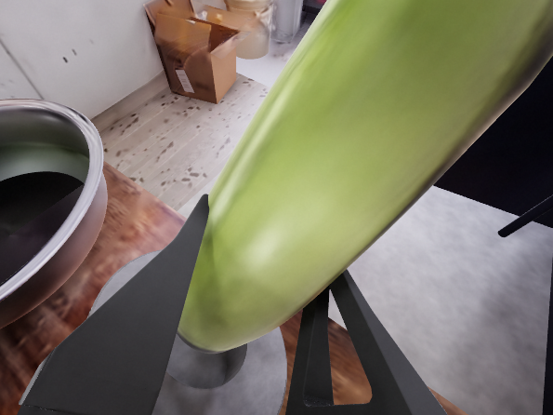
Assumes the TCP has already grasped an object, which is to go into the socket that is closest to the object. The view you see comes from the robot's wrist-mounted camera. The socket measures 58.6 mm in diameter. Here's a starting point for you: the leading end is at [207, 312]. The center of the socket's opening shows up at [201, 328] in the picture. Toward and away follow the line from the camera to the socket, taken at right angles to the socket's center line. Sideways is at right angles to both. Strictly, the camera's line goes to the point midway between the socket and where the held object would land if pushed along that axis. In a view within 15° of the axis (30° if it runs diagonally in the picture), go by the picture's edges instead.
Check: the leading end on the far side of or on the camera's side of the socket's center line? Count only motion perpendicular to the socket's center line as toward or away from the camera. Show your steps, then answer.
Leading end at [207, 312], socket at [201, 328]
Gap along the axis ≈ 9.5 mm
Pushed straight in, it lands at [199, 321]
Its miss has a component of 3.6 px away from the camera
Scale that way ≈ 1.56 px/mm
Offset = 3.6 / 1.56 = 2.3 mm
Answer: far side
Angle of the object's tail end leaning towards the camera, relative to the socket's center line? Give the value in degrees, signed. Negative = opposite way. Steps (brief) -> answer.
If it were straight, the object would be seen about 40° from end-on
It's seen about 39° from end-on
Its tail end leans 40 - 39 = 1° towards the camera, so its leading end points away from the camera
Answer: 1
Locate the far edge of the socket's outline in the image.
[226, 297]
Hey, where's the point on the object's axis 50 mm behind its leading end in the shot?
[251, 255]
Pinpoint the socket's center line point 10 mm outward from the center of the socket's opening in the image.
[209, 318]
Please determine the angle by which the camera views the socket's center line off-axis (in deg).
38°
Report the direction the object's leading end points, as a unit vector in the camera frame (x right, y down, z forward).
[-0.50, 0.74, 0.45]
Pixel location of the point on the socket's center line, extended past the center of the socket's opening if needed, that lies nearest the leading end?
[209, 319]
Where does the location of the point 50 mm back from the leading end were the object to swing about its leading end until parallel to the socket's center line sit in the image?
[253, 254]
